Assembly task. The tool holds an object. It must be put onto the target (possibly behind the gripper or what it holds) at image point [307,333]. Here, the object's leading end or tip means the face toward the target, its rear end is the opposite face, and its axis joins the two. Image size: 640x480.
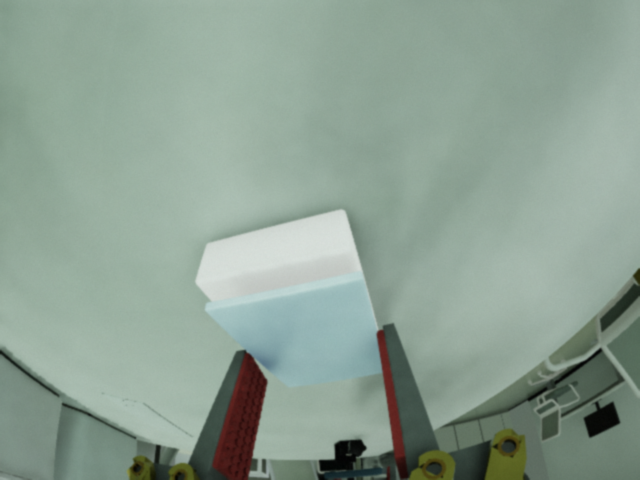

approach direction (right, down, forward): [-0.04, -0.69, 0.73]

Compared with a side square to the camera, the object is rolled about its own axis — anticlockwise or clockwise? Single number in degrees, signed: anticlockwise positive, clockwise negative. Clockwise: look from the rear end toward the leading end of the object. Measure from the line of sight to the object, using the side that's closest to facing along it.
+15
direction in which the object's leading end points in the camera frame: [-0.06, -0.69, 0.73]
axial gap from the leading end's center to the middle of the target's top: 14.3 mm

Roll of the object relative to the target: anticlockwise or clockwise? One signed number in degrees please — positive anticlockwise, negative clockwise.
0

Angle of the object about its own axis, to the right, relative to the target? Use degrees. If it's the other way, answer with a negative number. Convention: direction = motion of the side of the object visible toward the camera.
0
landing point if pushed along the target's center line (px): (313, 316)
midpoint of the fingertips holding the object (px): (318, 356)
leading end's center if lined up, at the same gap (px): (307, 359)
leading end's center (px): (313, 343)

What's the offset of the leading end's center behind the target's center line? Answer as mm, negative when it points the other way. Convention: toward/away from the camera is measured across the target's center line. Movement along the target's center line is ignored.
-16.4

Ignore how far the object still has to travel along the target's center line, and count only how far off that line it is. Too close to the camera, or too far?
Too close.

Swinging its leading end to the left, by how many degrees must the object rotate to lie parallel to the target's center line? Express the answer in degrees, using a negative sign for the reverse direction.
-1
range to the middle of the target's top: 15.4 cm
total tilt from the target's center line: 1°
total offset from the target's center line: 16.6 mm
